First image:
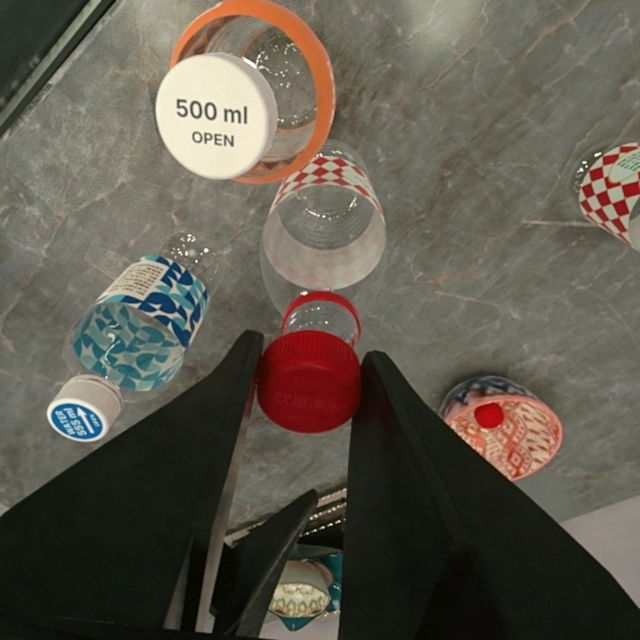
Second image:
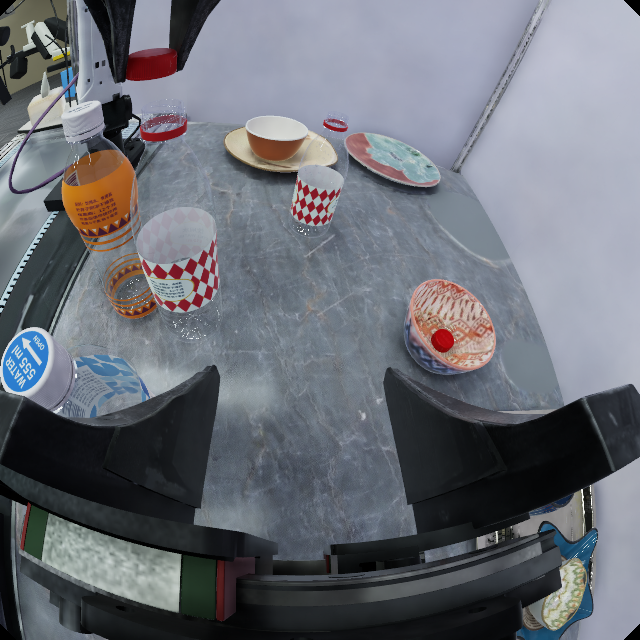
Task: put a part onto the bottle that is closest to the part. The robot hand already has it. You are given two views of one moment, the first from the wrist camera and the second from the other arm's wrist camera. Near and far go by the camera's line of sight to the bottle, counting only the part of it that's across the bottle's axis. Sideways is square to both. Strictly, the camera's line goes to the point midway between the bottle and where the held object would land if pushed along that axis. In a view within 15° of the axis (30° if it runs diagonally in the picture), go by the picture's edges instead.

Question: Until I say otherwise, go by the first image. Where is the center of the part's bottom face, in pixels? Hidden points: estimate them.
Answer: (310, 369)
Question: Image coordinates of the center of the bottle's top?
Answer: (320, 352)
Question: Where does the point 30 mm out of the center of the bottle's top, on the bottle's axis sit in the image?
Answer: (318, 417)
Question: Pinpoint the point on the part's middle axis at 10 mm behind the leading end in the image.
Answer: (308, 395)
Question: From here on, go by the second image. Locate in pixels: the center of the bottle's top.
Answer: (162, 105)
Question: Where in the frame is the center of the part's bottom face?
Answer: (150, 73)
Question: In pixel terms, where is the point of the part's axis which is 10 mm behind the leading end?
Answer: (151, 56)
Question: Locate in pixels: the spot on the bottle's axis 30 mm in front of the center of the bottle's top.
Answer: (161, 55)
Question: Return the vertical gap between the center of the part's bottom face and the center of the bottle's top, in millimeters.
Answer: 19.2 mm
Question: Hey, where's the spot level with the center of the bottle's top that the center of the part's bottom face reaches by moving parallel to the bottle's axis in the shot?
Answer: (152, 103)
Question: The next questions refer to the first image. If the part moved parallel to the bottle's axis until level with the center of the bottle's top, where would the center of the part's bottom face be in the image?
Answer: (312, 332)
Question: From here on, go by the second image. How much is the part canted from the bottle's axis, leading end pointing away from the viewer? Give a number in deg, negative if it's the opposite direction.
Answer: 3
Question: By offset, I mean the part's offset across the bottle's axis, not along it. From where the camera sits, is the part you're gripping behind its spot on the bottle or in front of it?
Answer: Behind
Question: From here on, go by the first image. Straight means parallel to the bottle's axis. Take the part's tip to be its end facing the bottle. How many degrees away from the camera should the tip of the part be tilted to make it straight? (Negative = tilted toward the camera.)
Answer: 3°
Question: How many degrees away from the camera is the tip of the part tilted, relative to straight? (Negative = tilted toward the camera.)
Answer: -3°
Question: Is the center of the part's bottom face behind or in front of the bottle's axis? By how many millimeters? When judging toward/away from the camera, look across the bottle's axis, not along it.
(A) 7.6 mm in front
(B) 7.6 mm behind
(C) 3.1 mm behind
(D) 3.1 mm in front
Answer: A
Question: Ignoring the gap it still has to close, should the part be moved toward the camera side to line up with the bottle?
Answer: No
